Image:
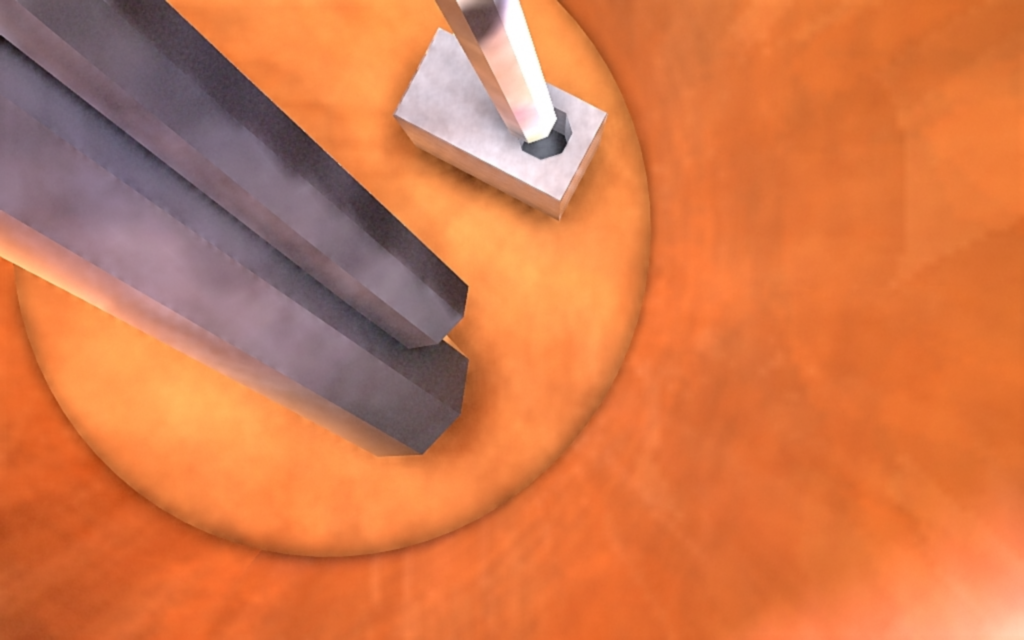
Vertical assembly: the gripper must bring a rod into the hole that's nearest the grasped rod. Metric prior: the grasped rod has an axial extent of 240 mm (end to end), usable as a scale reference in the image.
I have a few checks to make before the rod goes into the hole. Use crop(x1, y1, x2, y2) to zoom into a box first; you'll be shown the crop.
crop(460, 30, 610, 180)
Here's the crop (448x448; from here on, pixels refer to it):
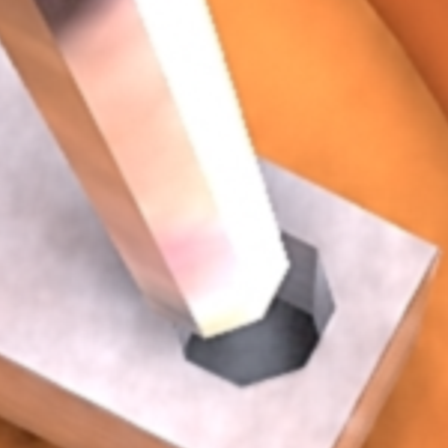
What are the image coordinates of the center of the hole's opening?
(251, 304)
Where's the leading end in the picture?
(213, 262)
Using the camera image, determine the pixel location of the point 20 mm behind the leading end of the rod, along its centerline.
(157, 159)
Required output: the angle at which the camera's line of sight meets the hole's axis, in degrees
16
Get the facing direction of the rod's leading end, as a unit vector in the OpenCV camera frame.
[0.19, 0.01, 0.98]
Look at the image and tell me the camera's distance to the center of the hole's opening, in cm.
14.4 cm
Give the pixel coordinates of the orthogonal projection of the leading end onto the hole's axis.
(251, 297)
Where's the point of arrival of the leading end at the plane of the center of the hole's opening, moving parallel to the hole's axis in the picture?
(213, 269)
